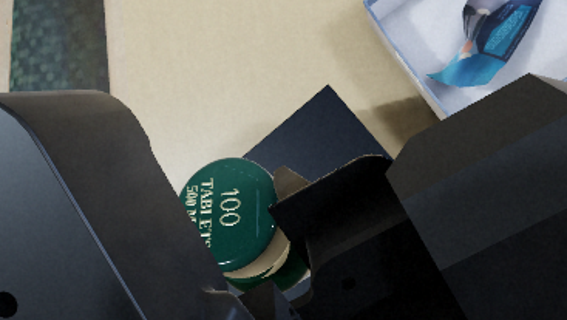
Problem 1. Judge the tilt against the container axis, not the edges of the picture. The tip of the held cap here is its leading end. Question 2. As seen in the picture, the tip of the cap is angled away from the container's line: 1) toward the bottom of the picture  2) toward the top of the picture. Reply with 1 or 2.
1

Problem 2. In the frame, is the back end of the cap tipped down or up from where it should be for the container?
up

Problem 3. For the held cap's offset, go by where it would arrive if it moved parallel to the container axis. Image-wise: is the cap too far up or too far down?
Too far up

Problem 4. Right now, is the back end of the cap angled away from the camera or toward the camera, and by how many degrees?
Away from the camera, 5 degrees

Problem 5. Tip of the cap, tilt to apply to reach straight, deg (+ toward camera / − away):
-5°

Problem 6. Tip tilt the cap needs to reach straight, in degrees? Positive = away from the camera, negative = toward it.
+5°

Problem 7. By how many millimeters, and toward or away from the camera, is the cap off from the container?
12 mm toward the camera.

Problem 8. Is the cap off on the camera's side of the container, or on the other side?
the camera's side
